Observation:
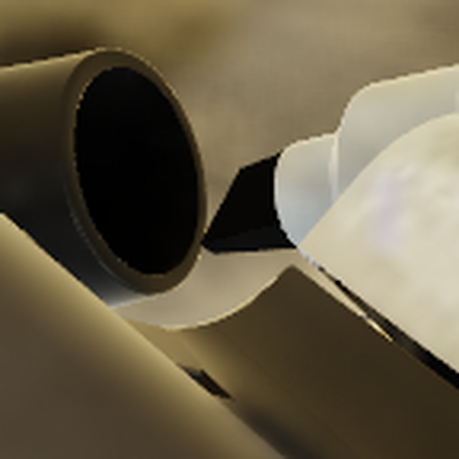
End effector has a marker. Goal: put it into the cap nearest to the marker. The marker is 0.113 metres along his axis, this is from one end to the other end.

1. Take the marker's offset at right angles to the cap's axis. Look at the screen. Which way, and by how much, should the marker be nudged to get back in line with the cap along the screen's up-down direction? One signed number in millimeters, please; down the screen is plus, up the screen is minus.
-4 mm
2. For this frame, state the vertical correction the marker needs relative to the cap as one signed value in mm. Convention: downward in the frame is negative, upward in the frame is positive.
+4 mm
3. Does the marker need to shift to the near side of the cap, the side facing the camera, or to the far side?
near
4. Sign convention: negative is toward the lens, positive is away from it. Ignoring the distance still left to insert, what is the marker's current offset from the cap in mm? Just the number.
2
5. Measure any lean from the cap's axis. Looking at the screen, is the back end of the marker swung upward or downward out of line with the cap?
downward
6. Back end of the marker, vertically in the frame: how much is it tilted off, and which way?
3°, down
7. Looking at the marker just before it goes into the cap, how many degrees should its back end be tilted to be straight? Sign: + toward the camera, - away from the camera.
-3°
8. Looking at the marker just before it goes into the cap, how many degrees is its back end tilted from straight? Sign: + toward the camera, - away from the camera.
+3°
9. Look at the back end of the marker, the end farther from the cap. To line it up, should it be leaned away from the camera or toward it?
Away
